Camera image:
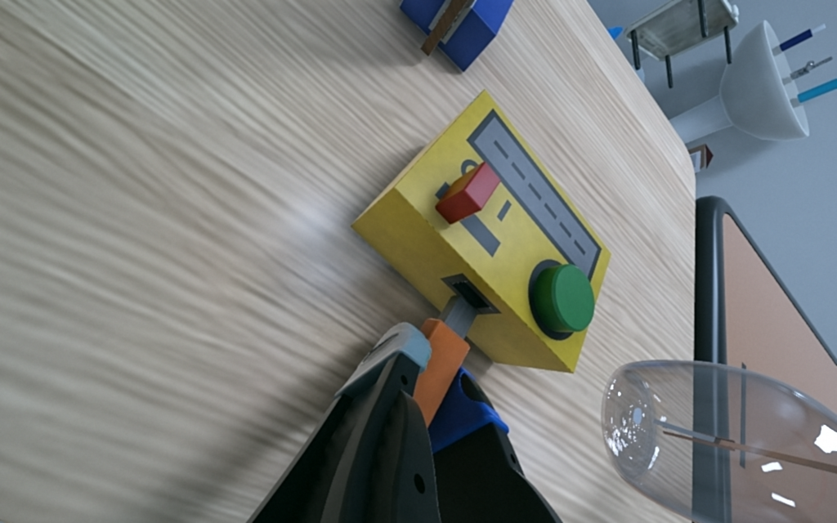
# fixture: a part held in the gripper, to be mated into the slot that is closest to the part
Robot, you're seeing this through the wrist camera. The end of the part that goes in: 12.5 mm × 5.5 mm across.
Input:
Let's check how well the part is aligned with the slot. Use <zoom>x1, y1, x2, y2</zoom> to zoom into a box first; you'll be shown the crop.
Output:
<zoom>370, 270, 540, 440</zoom>
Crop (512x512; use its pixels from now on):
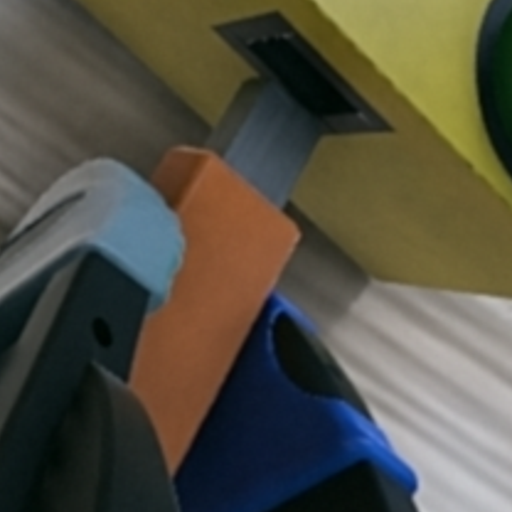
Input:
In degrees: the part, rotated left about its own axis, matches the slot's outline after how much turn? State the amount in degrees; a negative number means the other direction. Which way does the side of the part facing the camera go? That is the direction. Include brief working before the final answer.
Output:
Across its leading end, its midline runs from (258, 73) to (314, 126)
Matched to the slot, that would run from (256, 73) to (316, 126)
So it's rolled about 4° right
Answer: 4
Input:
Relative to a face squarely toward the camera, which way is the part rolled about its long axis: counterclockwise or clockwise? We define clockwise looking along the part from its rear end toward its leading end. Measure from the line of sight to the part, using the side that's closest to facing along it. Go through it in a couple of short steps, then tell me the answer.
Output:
Across its leading end, its midline runs from (258, 73) to (314, 126)
Square to the camera, that would run from (247, 77) to (327, 123)
So it's rolled about 35° clockwise
Answer: Clockwise
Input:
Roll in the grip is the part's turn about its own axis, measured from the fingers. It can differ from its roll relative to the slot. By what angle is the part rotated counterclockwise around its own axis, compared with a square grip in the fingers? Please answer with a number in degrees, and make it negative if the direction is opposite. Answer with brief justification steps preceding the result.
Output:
Across its leading end, its midline runs from (258, 73) to (314, 126)
Square in the fingers, that would run from (258, 73) to (314, 126)
So it's rolled about 0°
Answer: 0
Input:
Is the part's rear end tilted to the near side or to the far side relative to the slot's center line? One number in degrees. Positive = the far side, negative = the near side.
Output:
6
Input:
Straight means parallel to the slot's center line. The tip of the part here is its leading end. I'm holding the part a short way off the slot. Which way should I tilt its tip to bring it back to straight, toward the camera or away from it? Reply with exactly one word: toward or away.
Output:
away
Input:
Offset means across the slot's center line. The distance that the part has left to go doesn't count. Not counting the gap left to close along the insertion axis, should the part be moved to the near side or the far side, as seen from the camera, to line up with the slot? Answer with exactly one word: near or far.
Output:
near
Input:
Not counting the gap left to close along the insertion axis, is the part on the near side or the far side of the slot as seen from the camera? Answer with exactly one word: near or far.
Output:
far
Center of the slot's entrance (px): (301, 77)
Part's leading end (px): (287, 100)
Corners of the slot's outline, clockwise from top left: (247, 45), (283, 38), (355, 110), (317, 113)
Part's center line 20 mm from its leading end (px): (216, 224)
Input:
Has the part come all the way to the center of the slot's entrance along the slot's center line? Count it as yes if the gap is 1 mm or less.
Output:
Yes
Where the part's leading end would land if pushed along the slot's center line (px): (289, 95)
